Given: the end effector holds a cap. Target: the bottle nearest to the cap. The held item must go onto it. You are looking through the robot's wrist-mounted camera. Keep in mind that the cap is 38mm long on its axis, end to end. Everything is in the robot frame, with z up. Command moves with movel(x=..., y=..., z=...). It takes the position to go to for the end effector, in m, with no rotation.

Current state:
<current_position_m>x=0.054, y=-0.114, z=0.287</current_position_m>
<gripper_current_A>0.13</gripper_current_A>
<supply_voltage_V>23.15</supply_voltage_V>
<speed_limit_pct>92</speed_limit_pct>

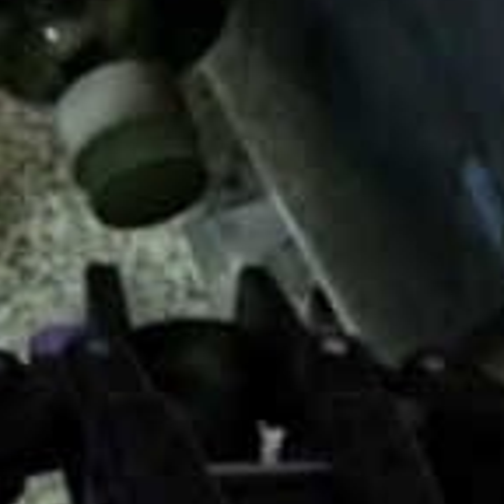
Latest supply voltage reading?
23.15 V
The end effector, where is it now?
x=0.054, y=-0.114, z=0.287
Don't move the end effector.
movel(x=0.054, y=-0.114, z=0.287)
